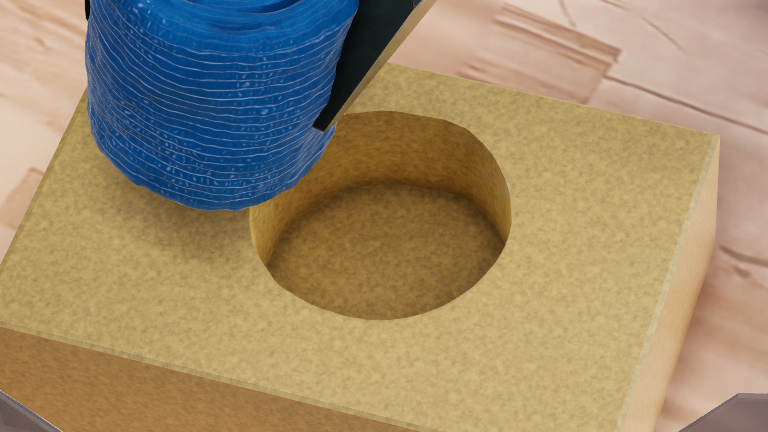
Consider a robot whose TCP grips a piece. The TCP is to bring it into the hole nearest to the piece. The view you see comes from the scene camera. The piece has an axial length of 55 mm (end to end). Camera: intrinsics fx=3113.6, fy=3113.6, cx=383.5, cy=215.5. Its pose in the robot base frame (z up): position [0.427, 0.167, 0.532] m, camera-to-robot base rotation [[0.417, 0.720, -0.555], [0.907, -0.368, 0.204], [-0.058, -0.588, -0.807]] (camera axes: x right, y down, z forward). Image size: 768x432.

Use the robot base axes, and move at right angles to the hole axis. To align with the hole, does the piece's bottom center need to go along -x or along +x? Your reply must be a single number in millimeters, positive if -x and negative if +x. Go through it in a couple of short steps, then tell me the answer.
Move right ≈ 30.5 mm, along [0.30, 0.95, 0.00]
Move to the far side ≈ -16.4 mm, along [-0.95, 0.30, 0.00]
x: 30.5 × 0.3 + -16.4 × -0.95 = 24.7 mm
Answer: -24.7
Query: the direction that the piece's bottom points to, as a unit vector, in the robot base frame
[-0.10, -0.16, -0.98]
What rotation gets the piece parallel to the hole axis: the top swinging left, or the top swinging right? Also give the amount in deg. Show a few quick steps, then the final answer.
Bottom at (210, 113)
30 mm back along its center line: (223, 18)
If it were straight, that would be at (194, 15)
The difference has a component of 29.0 px right
At about 5.34 px/mm, that's 29.0 / 5.34 = 5.4 mm
Its top leans asin(5.4 / 30) = 10° that way, so its bottom points left
Answer: 10° left
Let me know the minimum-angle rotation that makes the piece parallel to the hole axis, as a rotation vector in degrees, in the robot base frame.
[9, -6, 0]
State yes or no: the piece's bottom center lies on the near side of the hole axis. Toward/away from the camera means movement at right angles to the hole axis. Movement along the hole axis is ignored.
no
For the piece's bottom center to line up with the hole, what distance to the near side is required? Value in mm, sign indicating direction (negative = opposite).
+16.4
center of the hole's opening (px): (380, 210)
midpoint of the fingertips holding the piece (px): (205, 74)
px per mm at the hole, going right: 5.1
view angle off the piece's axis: 37°
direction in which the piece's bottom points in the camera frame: [-0.13, 0.57, 0.81]
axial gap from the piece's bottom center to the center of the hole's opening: 16.8 mm
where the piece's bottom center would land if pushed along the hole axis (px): (219, 165)
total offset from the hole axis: 34.7 mm
